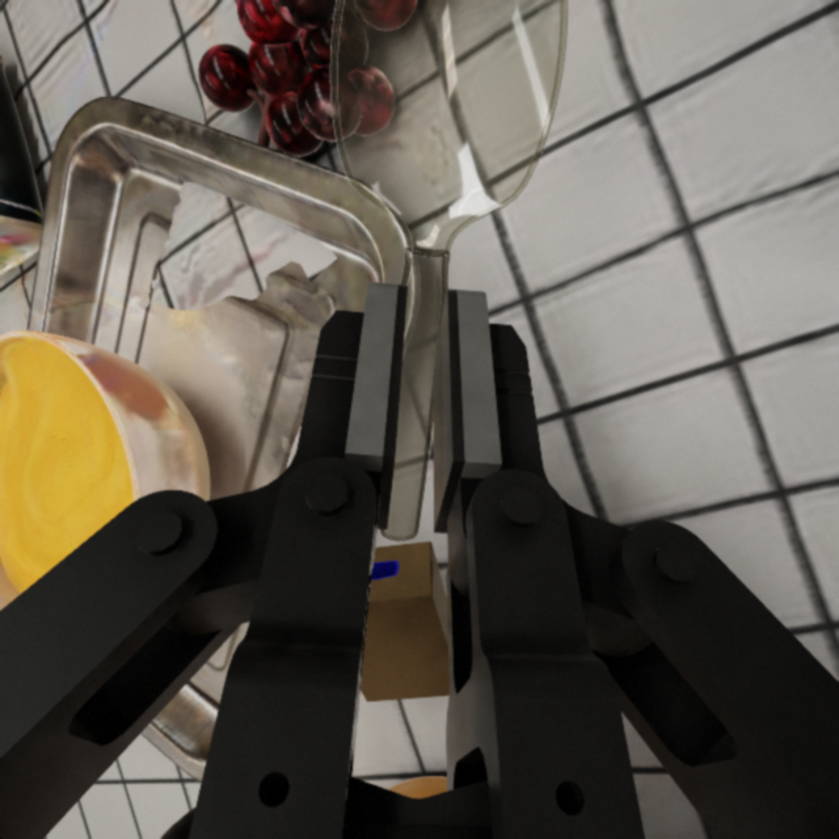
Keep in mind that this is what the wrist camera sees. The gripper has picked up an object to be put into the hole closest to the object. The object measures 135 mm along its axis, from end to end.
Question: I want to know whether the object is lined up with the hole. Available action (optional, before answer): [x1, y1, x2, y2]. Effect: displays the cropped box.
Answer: [330, 440, 490, 600]
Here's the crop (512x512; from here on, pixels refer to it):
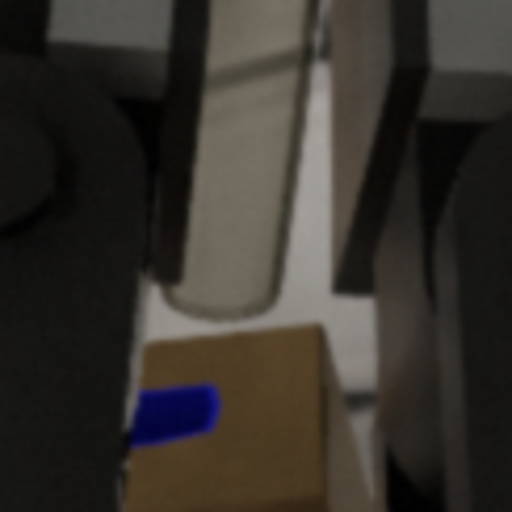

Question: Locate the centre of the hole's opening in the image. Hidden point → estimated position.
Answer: (131, 419)

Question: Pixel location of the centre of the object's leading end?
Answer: (217, 320)

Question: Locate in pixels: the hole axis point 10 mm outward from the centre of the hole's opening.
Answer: (101, 347)

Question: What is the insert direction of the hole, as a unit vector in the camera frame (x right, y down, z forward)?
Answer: [0.18, 0.74, 0.65]

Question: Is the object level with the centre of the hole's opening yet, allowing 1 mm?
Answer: yes

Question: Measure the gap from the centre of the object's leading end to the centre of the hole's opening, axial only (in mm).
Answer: 1

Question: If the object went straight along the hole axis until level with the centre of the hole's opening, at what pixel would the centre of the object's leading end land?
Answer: (219, 325)

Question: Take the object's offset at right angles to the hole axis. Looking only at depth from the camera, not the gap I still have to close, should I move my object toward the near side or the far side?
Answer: Toward the near side.

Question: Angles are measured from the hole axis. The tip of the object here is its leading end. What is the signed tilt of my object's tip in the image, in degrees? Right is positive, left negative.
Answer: -13°

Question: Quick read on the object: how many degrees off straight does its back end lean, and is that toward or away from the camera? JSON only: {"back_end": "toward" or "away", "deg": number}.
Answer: {"back_end": "toward", "deg": 8}

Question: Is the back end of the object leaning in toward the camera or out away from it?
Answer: toward

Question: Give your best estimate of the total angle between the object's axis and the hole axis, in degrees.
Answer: 15
